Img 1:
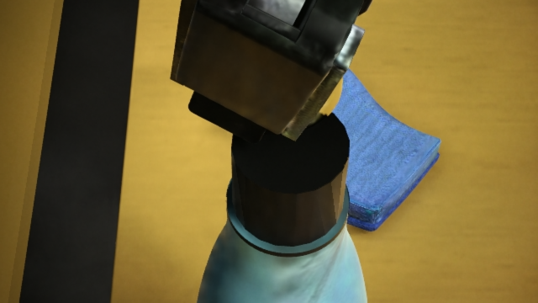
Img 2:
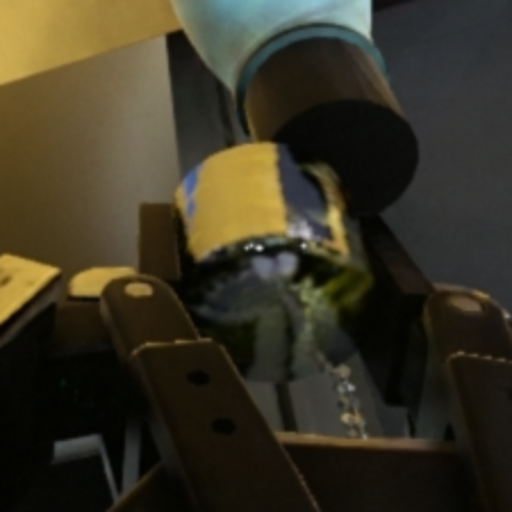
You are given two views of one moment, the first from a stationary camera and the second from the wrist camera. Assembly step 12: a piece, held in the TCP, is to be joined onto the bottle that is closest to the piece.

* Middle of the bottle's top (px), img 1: [290, 143]
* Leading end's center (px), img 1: [275, 84]
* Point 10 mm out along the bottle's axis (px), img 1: [291, 122]
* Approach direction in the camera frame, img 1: [-0.01, 0.57, 0.82]
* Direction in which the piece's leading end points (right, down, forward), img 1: [0.00, 0.63, 0.78]
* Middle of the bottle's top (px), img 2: [339, 166]
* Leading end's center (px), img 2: [260, 214]
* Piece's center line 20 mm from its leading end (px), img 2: [268, 282]
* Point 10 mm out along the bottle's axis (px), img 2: [351, 195]
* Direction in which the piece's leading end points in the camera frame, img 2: [0.05, -0.56, 0.83]
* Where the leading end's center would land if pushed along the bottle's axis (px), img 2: [258, 205]
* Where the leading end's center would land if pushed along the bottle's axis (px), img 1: [274, 91]
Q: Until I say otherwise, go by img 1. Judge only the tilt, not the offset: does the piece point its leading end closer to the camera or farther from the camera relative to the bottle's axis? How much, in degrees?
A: 4° closer
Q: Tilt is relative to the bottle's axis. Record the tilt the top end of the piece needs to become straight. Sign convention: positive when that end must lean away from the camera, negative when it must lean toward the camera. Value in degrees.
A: -4°
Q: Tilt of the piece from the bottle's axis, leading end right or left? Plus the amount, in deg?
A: 1° right
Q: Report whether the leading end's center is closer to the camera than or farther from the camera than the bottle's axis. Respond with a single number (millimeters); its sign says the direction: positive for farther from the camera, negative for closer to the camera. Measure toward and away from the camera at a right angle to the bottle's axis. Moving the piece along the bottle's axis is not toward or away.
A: 18.7
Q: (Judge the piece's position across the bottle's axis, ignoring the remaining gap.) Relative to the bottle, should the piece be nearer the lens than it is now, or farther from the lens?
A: Nearer
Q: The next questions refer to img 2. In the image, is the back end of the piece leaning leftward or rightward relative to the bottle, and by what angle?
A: Leftward, 4°
